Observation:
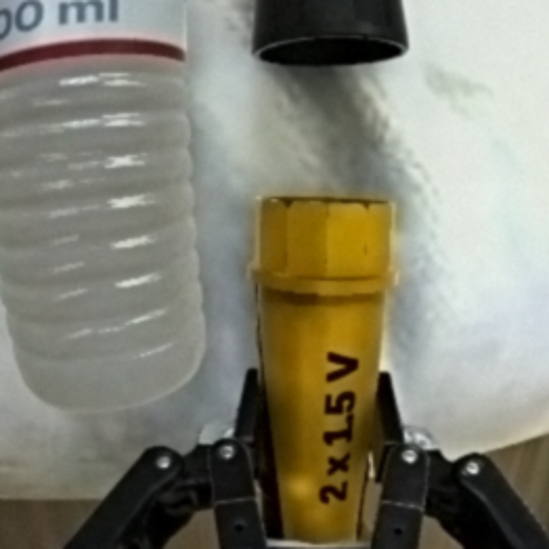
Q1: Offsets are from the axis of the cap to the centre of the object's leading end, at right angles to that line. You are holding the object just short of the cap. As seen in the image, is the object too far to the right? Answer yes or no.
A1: No
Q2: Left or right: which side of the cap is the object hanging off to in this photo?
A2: left
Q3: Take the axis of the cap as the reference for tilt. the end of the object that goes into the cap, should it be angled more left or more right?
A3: left
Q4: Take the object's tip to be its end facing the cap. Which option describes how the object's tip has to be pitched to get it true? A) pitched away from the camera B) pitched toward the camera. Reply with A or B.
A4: B
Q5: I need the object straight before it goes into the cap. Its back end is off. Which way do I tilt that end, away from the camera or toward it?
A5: Away from the camera.
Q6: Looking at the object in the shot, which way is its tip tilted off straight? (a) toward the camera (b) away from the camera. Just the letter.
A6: b
